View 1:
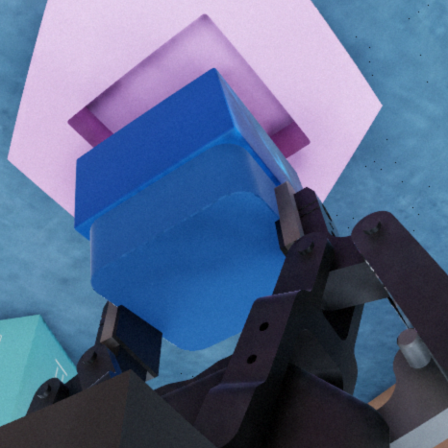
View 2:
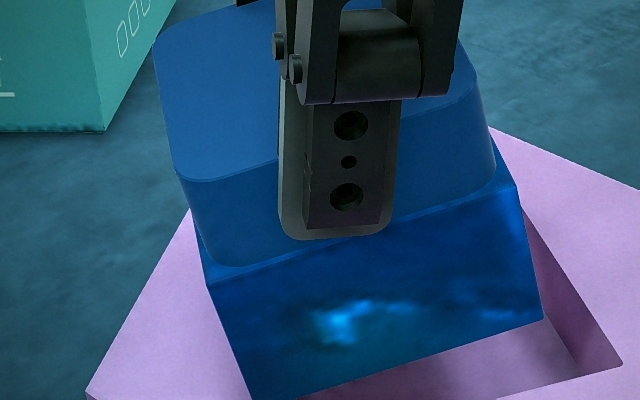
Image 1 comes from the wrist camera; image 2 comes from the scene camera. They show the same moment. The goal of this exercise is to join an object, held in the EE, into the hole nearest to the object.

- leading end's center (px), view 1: x=190, y=166
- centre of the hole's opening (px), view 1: x=190, y=131
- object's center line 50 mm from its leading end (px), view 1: x=210, y=260
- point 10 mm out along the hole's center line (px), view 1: x=190, y=144
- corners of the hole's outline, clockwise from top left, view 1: x=66, y=121, x=205, y=12, x=311, y=142, x=178, y=227
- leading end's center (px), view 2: x=368, y=271
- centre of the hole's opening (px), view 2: x=419, y=306
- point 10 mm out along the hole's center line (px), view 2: x=416, y=272
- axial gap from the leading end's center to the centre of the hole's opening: 7.4 mm
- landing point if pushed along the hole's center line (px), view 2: x=371, y=296
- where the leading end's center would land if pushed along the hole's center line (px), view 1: x=190, y=156
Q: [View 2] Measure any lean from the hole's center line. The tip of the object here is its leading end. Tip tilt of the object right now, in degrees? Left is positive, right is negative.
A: -8°
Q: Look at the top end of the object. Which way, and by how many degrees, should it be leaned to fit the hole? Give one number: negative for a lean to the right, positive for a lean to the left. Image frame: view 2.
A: -8°
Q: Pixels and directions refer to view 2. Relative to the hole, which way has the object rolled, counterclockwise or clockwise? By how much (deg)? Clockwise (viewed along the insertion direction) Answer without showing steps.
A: clockwise, 4°
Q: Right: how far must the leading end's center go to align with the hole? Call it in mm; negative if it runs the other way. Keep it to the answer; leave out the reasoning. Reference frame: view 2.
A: 11.0
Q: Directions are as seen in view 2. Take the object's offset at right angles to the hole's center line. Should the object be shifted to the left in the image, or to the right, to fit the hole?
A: It should be shifted to the right.
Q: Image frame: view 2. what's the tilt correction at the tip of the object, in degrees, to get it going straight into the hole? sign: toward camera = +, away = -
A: +3°
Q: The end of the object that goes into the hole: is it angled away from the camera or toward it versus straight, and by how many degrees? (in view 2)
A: Away from the camera, 3°
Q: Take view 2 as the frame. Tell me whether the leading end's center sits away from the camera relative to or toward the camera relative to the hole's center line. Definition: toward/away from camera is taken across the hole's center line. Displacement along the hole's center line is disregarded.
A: away
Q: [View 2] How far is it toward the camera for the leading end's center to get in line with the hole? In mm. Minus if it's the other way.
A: 5.2
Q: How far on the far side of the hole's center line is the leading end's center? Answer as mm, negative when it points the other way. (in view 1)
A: 12.2
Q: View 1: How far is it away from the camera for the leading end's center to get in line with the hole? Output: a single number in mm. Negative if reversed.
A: -12.2
